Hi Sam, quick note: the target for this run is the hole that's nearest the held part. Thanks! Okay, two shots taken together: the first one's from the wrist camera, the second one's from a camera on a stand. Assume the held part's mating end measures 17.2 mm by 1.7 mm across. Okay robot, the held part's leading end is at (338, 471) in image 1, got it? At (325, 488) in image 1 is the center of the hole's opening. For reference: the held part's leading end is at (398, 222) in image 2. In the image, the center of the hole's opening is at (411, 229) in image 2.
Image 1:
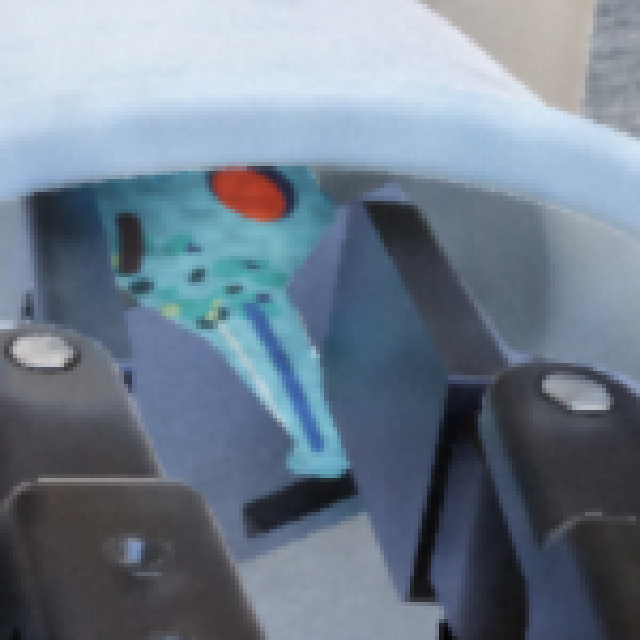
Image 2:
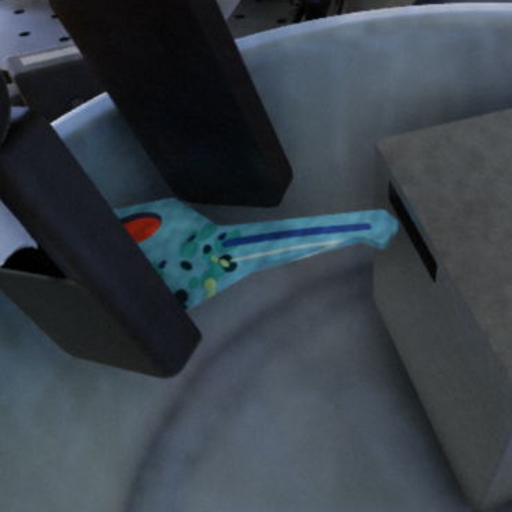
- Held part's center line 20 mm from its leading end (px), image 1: (271, 355)
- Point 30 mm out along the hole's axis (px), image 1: (190, 320)
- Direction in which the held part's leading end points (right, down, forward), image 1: [0.46, 0.71, 0.53]
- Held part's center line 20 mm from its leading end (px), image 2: (279, 242)
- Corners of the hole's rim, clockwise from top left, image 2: (389, 178), (437, 264), (434, 284), (388, 198)
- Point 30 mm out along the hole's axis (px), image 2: (232, 280)
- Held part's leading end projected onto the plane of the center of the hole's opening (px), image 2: (405, 220)
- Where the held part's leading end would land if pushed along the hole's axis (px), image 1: (344, 479)

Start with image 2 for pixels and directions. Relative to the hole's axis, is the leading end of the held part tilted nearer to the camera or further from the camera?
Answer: Nearer

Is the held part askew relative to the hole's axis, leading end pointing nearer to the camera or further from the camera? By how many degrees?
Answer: 3 degrees nearer

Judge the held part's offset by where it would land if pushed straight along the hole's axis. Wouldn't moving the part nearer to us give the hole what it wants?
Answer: Yes

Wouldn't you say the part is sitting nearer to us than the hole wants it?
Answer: No

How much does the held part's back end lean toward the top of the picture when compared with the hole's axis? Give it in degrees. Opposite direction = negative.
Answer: 6

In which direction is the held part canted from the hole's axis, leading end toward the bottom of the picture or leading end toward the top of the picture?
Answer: Down

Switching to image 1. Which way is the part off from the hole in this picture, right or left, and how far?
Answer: Right, 2.3 mm
